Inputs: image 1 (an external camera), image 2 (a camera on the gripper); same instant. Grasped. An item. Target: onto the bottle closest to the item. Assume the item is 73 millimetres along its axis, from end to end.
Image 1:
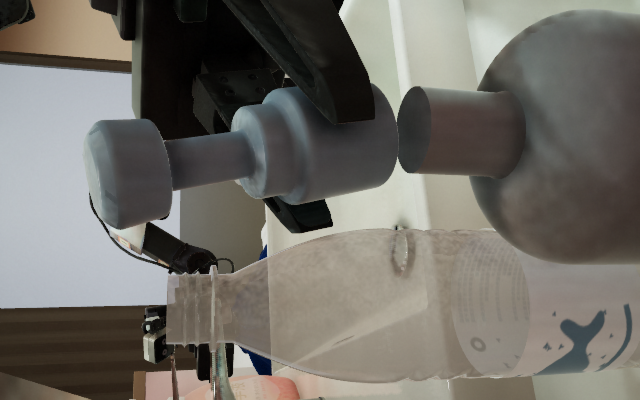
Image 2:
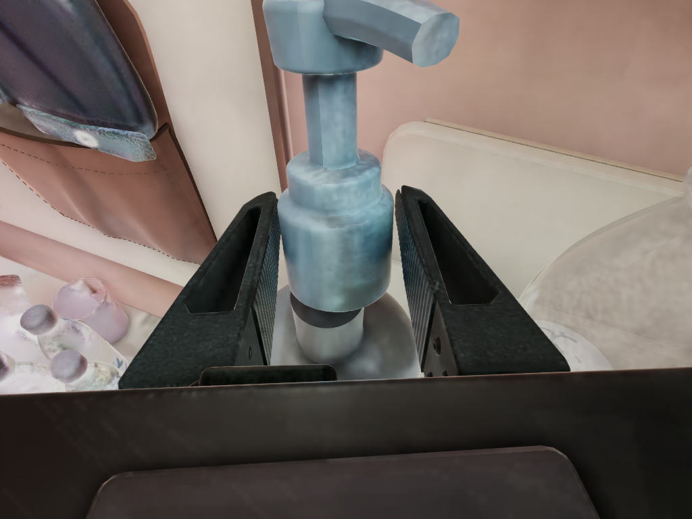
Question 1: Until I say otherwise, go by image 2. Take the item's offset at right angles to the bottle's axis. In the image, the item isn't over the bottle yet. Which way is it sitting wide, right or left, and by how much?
Right, 3.7 mm
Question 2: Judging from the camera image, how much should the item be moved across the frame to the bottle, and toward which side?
3.7 mm toward the left
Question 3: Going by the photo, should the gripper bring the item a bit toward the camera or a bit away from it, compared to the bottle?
A bit away from the camera, 1.6 mm.
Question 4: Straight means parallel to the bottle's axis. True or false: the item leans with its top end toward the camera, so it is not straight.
False
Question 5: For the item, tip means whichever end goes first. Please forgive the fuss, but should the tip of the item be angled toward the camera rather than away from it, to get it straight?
No
